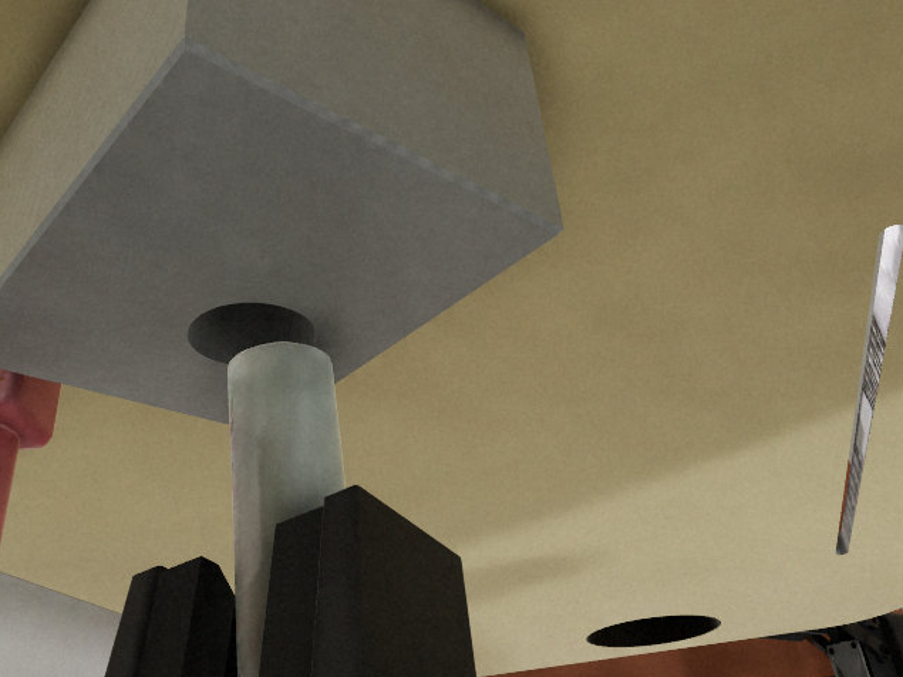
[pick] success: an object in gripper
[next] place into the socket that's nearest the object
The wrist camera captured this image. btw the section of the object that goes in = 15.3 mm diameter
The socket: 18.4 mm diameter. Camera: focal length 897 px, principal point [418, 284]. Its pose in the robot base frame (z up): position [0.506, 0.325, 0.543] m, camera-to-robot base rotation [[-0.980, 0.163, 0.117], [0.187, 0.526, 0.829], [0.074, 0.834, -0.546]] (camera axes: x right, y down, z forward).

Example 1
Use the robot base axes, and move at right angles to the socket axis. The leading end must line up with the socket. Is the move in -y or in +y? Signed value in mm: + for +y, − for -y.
-3.0
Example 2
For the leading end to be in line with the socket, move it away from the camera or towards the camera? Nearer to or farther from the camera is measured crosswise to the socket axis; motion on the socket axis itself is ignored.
towards
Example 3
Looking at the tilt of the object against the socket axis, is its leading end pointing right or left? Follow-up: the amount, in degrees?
4° left
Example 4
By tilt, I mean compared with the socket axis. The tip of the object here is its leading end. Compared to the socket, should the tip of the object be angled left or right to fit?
Right.
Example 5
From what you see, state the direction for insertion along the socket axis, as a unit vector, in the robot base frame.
[0.00, 0.00, -1.00]
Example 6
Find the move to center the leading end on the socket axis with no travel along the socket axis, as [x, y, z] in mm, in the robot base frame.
[3.1, -3.0, 0.0]
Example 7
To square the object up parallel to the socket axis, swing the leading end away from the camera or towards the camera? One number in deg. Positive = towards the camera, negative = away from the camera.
0
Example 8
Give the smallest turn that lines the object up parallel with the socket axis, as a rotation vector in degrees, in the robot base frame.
[2, 3, 0]
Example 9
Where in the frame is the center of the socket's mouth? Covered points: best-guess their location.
[252, 336]
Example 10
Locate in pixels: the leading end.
[279, 358]
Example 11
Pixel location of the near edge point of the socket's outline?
[252, 302]
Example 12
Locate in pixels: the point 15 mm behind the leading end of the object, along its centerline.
[285, 454]
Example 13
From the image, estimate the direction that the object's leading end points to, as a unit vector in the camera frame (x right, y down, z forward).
[-0.13, -0.84, 0.53]
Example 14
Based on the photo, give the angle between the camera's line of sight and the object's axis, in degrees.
62
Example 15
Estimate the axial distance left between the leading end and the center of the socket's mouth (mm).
2.6
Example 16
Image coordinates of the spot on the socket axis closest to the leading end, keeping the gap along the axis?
[251, 352]
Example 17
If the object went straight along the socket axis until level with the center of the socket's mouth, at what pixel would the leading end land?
[279, 342]
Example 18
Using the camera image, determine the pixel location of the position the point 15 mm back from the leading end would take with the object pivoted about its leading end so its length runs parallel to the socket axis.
[278, 454]
